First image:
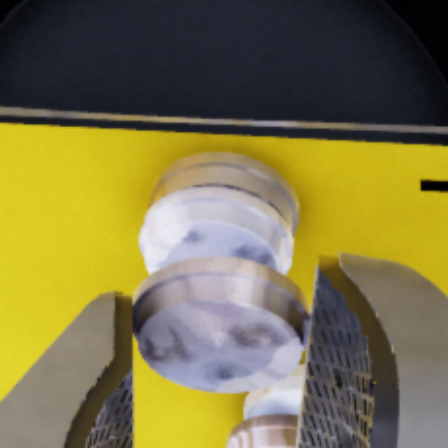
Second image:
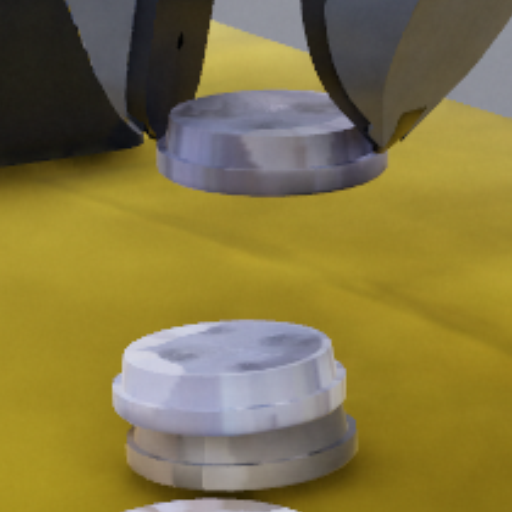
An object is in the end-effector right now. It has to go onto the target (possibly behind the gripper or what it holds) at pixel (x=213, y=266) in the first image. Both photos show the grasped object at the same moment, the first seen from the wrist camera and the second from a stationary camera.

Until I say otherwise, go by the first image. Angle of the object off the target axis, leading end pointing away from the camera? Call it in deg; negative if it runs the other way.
-1
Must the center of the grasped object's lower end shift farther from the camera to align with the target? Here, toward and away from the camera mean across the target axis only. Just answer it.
Yes
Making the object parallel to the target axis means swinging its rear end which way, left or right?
Left
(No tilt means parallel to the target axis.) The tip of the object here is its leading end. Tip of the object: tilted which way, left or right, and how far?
3° to the left
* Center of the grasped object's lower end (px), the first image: (220, 310)
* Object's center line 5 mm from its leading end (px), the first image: (219, 339)
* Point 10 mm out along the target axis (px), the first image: (207, 316)
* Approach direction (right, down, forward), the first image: [0.15, -0.66, 0.74]
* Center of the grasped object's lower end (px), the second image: (271, 168)
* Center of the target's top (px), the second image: (226, 346)
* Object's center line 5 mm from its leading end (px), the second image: (272, 125)
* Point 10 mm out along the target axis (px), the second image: (222, 259)
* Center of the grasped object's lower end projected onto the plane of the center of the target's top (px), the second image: (278, 318)
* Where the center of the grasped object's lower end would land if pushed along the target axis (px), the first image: (230, 219)
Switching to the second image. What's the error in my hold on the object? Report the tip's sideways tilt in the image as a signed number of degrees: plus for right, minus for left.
-3°
